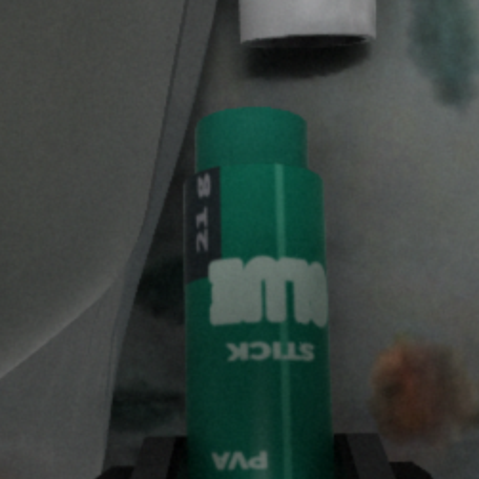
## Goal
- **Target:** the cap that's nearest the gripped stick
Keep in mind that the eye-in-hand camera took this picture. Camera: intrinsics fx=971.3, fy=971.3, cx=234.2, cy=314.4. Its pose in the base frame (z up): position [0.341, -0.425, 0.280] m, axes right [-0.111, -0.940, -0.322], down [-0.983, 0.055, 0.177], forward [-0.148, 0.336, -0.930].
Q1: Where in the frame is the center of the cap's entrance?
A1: [307, 41]
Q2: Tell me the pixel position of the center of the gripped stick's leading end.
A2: [251, 127]
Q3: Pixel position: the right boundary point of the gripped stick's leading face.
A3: [307, 125]
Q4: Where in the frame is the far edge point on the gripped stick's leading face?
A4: [253, 146]
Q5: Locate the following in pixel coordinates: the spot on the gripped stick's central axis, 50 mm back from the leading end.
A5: [258, 417]
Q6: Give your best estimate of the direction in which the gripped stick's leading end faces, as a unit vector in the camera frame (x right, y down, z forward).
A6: [-0.02, -0.99, 0.17]
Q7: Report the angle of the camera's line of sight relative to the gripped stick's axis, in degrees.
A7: 69.3°
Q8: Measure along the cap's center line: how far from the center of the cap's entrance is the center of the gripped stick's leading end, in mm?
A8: 14.9 mm
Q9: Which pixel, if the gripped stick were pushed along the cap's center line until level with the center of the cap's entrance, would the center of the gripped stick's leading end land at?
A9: [248, 38]
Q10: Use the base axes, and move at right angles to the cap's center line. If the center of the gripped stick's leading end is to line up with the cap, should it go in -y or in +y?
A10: -y
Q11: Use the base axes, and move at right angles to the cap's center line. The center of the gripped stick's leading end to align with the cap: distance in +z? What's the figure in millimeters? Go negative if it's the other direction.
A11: -12.3
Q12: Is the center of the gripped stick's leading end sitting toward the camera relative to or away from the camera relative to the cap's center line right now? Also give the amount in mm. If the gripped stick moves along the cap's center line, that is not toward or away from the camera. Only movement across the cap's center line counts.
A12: Unclear from this view: somewhere between 15.0 mm toward and 1.0 mm toward. A closer look or another angle would help.
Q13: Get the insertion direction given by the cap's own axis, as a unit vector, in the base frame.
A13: [1.00, -0.08, 0.00]
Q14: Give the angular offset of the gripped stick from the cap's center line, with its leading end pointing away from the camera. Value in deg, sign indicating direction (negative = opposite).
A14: 20.0
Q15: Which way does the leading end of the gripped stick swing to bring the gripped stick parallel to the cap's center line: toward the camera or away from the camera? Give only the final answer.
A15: Toward
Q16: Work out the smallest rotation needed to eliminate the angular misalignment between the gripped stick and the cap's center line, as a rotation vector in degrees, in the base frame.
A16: [-2, -19, -6]
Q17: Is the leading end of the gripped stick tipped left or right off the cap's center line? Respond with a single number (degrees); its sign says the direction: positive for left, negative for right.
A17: 0.4
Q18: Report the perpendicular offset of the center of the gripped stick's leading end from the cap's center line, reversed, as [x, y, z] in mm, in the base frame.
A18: [-0.6, -7.1, -12.3]
